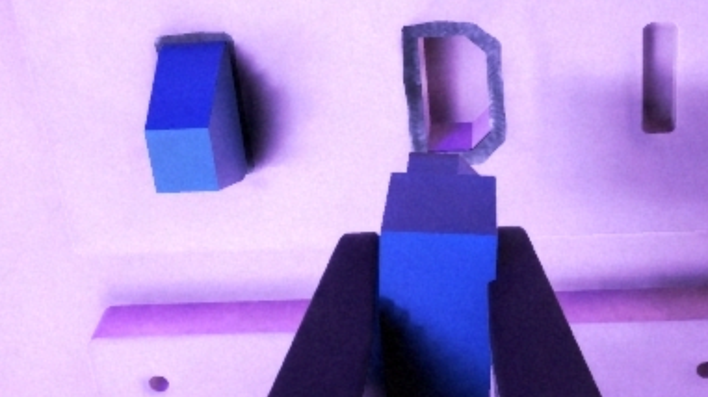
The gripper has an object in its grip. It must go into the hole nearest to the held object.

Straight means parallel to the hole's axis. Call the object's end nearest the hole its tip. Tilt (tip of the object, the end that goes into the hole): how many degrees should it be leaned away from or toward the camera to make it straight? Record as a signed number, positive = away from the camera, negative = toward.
-7°
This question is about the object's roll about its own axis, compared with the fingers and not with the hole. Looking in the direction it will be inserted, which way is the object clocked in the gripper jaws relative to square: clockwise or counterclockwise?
Clockwise
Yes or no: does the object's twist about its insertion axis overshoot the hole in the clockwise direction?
Yes
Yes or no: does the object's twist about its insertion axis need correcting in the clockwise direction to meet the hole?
No
